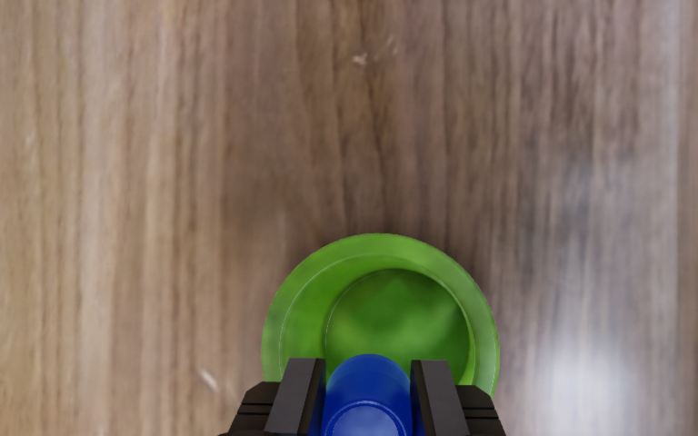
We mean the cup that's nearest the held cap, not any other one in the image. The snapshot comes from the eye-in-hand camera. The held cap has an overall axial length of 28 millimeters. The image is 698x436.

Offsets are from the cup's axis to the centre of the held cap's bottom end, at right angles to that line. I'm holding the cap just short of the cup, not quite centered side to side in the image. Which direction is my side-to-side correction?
Rightward.

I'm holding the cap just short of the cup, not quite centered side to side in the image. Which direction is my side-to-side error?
Leftward.

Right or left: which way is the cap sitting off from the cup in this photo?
left

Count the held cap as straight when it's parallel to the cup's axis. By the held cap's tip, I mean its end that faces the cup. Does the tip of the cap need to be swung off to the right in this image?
Yes.

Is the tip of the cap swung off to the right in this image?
No.

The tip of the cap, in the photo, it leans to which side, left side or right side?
left

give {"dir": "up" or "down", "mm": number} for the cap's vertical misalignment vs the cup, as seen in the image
{"dir": "down", "mm": 9}

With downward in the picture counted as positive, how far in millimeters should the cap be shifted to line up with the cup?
-9 mm

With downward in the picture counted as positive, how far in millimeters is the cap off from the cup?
+9 mm

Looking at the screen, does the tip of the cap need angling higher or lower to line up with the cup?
Lower

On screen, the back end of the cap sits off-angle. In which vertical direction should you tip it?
Up
